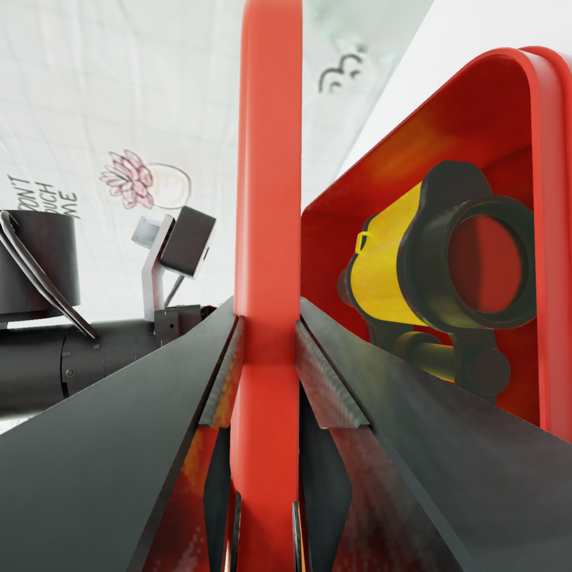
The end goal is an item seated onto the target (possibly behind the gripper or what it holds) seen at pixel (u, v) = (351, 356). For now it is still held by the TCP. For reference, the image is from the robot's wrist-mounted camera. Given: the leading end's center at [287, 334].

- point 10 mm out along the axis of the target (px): [330, 356]
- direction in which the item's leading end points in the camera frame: [1.00, 0.01, 0.02]
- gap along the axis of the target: 27 mm
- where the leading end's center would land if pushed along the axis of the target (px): [343, 336]
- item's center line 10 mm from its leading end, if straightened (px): [265, 334]
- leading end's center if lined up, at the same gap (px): [292, 356]
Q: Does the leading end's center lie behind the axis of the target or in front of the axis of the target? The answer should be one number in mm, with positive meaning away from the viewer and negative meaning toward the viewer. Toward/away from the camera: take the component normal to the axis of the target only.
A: 8
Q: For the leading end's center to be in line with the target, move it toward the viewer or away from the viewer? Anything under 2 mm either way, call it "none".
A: toward
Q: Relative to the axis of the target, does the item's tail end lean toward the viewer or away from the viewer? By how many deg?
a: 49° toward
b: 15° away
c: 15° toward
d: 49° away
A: b
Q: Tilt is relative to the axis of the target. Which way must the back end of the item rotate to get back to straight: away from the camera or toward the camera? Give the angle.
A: Toward the camera, 15°
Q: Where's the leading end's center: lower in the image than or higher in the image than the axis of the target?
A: higher
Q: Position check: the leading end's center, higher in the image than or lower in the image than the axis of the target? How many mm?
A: higher, 9 mm
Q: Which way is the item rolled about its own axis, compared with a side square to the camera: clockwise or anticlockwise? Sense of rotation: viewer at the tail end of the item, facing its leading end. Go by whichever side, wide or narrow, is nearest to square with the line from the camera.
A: clockwise
